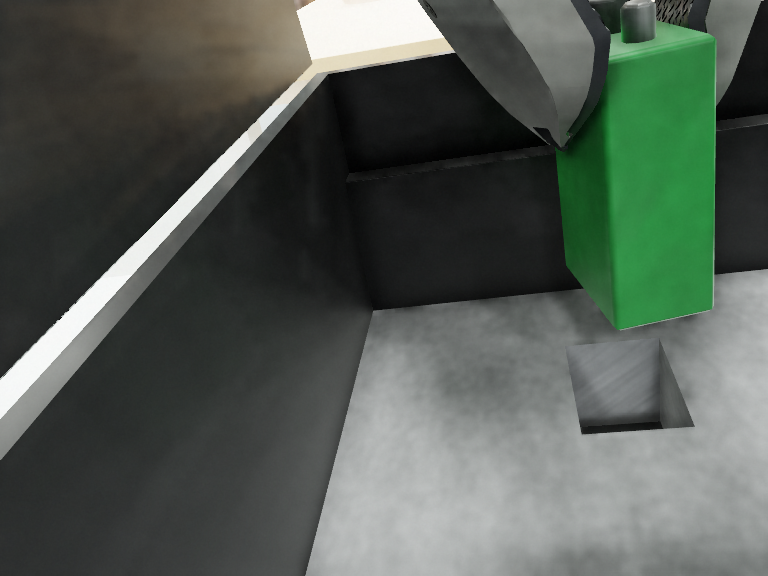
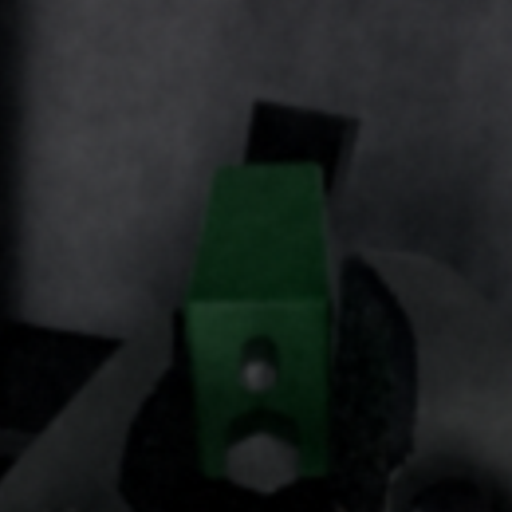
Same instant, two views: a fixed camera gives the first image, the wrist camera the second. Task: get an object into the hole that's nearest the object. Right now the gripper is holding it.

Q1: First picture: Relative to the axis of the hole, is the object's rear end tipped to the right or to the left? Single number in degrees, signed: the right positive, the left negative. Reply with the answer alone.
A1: -1
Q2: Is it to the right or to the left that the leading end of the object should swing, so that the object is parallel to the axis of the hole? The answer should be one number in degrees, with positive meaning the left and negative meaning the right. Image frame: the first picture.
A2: 1
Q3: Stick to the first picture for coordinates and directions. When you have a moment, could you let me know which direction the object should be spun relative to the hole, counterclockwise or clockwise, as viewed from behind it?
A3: Clockwise
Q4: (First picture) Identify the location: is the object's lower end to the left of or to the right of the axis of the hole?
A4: Right
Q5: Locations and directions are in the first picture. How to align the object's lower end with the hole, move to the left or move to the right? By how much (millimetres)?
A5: 3 mm left
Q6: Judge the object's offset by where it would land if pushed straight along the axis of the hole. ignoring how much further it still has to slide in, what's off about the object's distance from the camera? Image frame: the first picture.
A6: it's too far
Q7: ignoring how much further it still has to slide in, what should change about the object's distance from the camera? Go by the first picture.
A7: make it closer
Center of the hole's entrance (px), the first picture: (623, 382)
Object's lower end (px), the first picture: (634, 288)
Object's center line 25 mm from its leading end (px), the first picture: (628, 171)
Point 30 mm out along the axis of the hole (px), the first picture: (617, 255)
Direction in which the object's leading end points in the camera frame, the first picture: [0.19, 0.87, 0.45]
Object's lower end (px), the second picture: (269, 241)
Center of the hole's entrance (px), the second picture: (291, 187)
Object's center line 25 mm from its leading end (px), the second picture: (266, 306)
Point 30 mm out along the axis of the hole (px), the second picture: (290, 250)
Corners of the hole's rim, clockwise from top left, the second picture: (253, 98), (362, 118), (326, 267), (227, 249)
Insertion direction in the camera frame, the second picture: [0.04, -0.54, 0.84]
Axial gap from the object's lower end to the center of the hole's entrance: 21 mm
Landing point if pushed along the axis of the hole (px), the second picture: (272, 198)
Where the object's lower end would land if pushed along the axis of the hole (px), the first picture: (636, 372)
